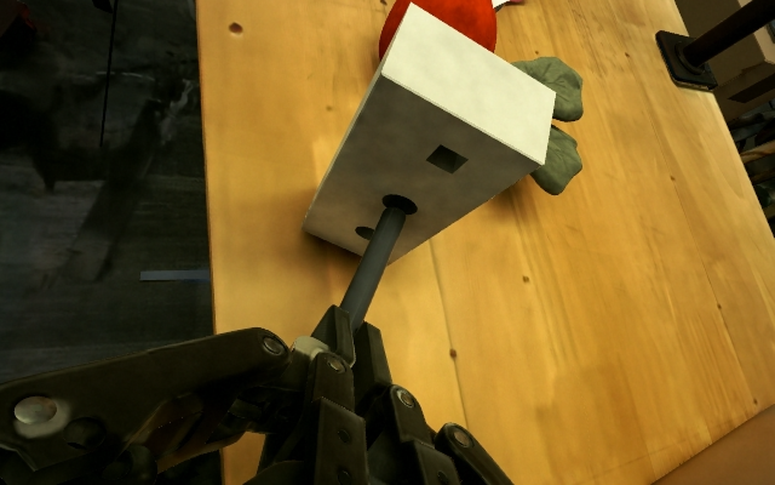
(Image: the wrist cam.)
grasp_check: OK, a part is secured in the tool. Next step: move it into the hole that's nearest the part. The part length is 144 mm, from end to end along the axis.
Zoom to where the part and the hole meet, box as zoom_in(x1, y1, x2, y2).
zoom_in(340, 170, 470, 300)
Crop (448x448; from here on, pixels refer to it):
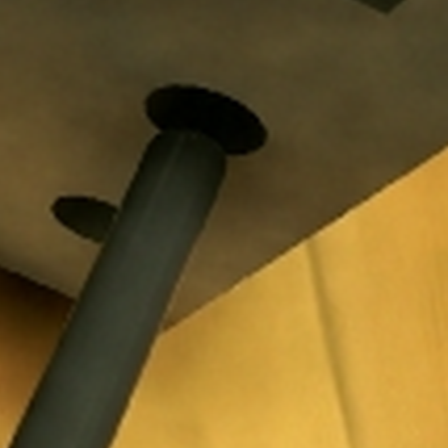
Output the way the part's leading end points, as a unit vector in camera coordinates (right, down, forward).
[0.34, -0.80, 0.49]
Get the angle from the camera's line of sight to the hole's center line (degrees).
61°
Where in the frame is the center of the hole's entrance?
(205, 121)
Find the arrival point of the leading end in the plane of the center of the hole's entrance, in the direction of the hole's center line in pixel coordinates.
(198, 132)
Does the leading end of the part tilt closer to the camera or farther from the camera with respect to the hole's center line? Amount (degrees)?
farther, 6°
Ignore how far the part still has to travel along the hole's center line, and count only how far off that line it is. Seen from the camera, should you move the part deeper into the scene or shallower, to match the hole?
Shallower
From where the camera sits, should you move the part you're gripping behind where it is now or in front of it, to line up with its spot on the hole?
In front
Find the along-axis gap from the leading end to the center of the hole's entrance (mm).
2.5 mm
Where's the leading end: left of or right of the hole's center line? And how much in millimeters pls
left, 0.4 mm
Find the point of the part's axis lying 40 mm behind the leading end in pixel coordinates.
(85, 397)
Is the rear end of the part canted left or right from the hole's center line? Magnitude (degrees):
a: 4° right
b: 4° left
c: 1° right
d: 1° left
b
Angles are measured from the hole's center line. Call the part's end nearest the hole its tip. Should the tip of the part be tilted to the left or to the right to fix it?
The tip should be tilted to the left.
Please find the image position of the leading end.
(193, 147)
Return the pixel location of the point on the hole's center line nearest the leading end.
(199, 137)
